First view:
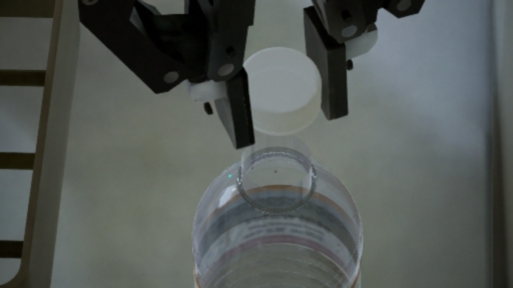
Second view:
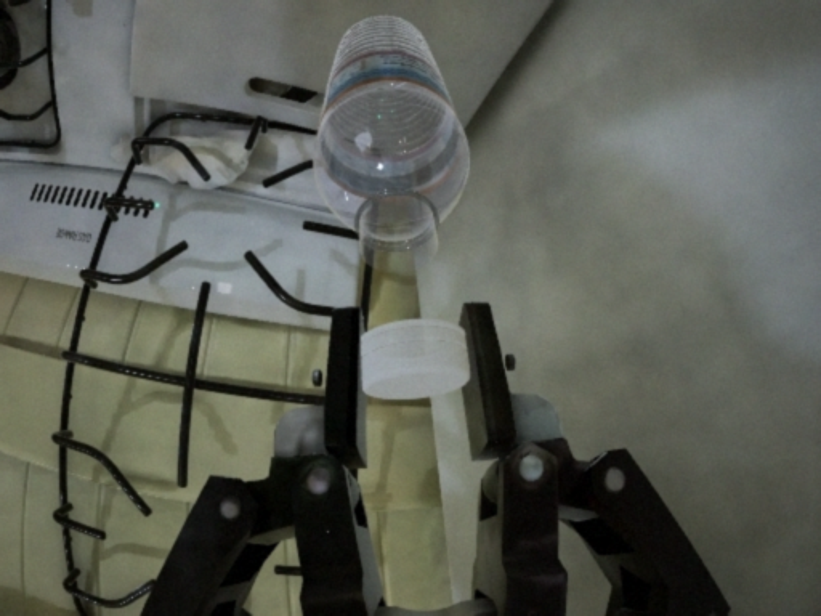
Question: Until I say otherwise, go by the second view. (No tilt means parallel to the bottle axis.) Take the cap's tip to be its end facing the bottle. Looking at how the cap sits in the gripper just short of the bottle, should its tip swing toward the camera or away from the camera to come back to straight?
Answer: Its tip should swing 5° away from the camera.

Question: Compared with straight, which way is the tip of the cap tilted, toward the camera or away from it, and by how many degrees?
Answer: Toward the camera, 5°

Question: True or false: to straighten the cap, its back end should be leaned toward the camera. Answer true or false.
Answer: true

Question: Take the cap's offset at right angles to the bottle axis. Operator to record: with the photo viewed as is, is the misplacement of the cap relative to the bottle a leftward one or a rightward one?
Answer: Rightward

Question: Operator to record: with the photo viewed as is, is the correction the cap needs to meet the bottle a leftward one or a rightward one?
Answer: Leftward

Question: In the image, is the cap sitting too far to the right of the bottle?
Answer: Yes
